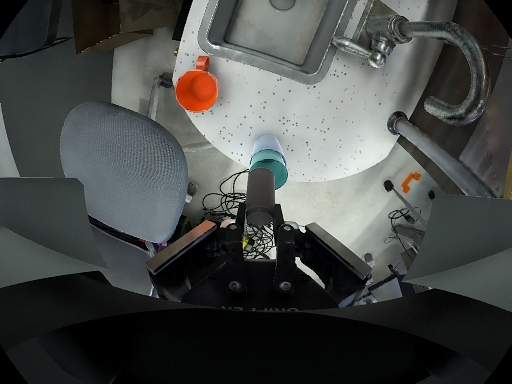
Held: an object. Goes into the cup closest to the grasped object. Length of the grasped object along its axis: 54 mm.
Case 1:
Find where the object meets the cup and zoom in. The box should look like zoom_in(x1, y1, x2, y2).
zoom_in(190, 70, 350, 230)
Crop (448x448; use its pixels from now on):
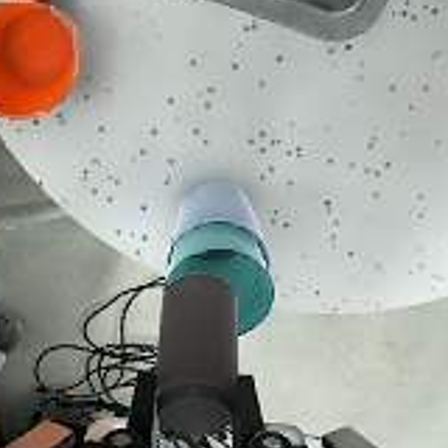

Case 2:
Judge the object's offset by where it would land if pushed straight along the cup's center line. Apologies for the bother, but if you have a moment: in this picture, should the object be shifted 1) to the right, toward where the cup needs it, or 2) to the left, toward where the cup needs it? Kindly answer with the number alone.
1

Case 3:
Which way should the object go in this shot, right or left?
It should go right.

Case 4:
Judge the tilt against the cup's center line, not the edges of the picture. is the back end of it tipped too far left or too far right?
left

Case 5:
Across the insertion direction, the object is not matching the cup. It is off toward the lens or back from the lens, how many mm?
Toward the lens, 20 mm.

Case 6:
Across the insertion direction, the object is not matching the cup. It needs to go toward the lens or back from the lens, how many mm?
Back from the lens, 20 mm.

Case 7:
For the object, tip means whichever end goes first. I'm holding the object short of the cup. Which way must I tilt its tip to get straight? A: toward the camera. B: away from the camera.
B

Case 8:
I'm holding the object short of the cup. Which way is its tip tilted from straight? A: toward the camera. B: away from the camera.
A

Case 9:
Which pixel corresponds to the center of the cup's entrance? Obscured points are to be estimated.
x=218, y=296

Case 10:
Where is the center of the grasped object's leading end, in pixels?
x=200, y=293

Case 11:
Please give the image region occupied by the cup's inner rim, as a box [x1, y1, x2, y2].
[166, 250, 271, 337]

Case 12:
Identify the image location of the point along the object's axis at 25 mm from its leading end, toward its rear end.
x=198, y=346

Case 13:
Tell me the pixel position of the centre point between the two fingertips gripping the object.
x=195, y=393

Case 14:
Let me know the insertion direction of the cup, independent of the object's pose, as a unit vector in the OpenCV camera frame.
[0.02, -0.62, 0.79]

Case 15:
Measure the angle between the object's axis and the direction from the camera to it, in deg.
46

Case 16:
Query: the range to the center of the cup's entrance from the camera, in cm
24.8 cm

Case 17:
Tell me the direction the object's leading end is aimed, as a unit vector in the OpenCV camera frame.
[0.05, -0.78, 0.63]

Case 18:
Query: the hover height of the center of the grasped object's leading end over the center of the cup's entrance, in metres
0.027

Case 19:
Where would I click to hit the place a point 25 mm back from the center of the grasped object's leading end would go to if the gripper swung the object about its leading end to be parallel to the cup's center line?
x=200, y=334

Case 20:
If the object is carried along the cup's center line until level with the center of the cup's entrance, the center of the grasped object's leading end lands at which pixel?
x=199, y=257

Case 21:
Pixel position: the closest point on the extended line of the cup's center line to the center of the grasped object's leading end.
x=221, y=334
